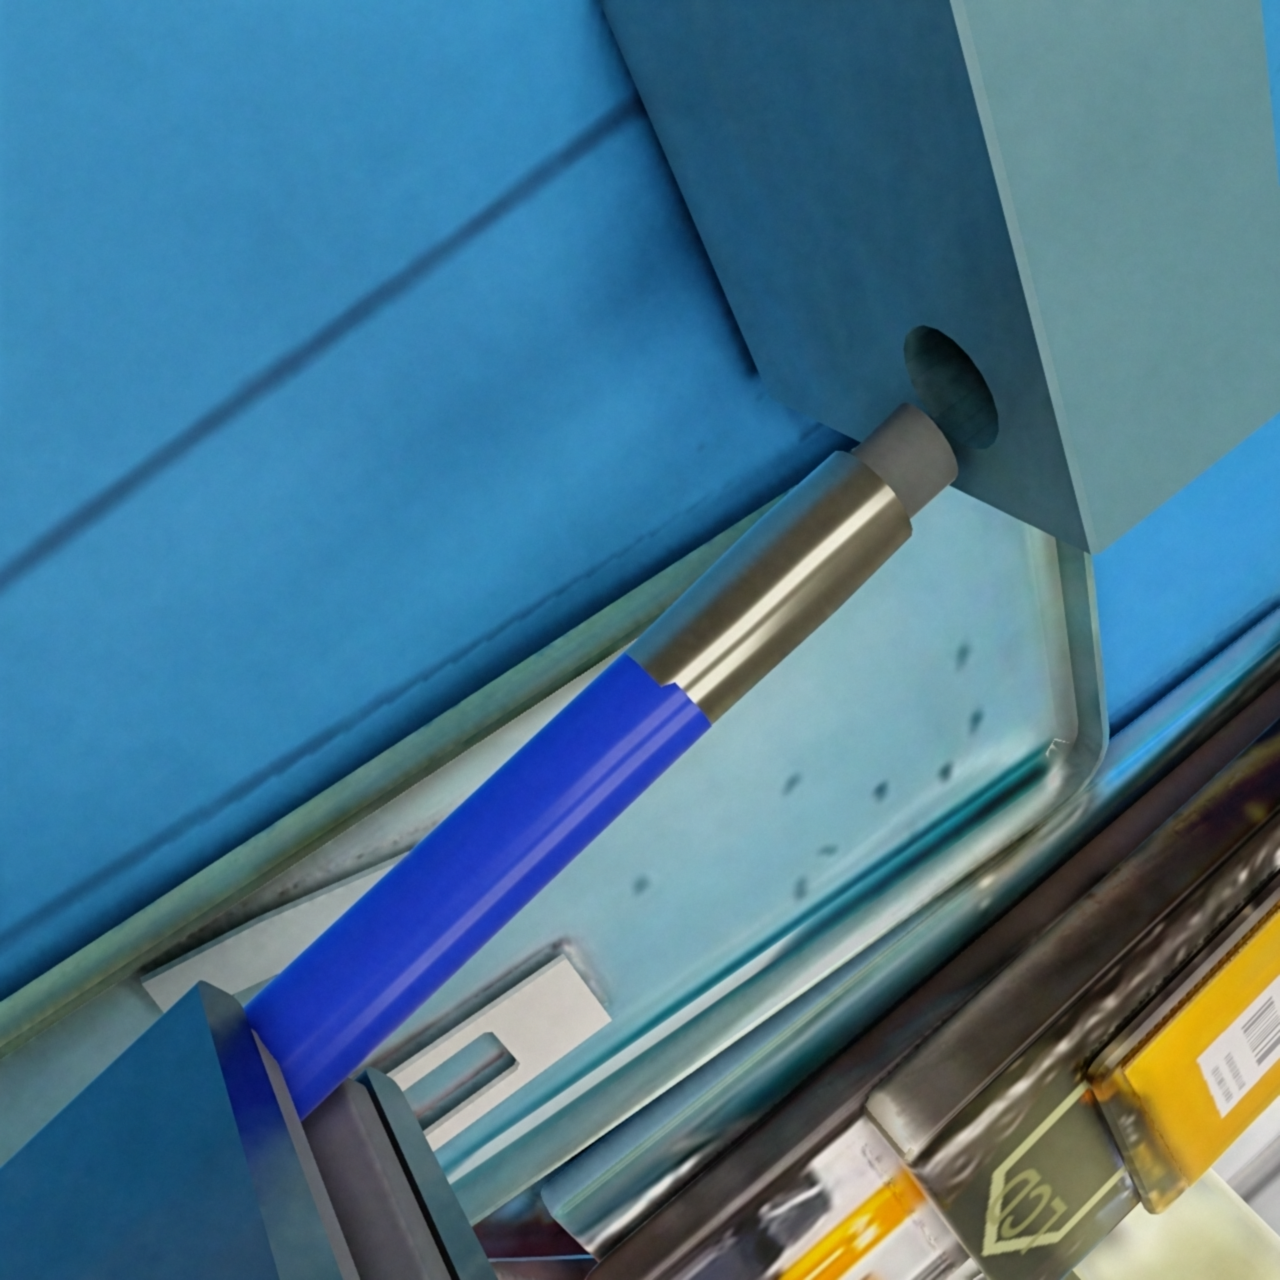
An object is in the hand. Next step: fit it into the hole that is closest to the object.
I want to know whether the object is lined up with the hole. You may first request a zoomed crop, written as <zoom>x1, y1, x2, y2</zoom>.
<zoom>570, 200, 1140, 770</zoom>
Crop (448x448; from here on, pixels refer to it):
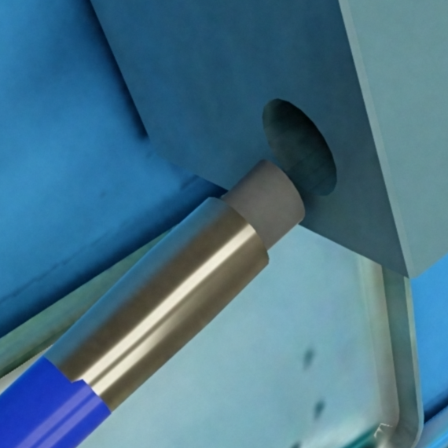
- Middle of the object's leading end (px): (281, 190)
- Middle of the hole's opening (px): (298, 148)
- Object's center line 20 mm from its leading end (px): (133, 330)
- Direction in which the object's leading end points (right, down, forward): [0.73, -0.68, 0.08]
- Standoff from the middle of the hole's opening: 2 mm
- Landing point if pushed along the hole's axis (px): (295, 179)
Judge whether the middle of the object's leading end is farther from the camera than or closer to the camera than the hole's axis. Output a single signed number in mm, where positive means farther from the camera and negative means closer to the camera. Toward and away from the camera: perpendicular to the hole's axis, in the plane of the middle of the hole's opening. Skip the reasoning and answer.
4
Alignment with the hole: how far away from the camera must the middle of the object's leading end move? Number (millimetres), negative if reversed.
-4
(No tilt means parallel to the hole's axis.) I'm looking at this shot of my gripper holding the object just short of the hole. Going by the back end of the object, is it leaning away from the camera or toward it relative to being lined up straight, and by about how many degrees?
Away from the camera, 3.1°
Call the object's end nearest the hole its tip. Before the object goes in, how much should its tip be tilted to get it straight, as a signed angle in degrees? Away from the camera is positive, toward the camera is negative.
+3.1°
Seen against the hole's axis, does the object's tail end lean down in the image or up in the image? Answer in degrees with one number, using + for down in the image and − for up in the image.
6.4
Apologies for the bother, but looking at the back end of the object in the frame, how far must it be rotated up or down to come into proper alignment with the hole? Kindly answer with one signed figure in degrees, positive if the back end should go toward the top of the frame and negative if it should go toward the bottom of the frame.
+6.4°
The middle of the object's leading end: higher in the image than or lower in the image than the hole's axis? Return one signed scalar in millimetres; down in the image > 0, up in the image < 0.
2
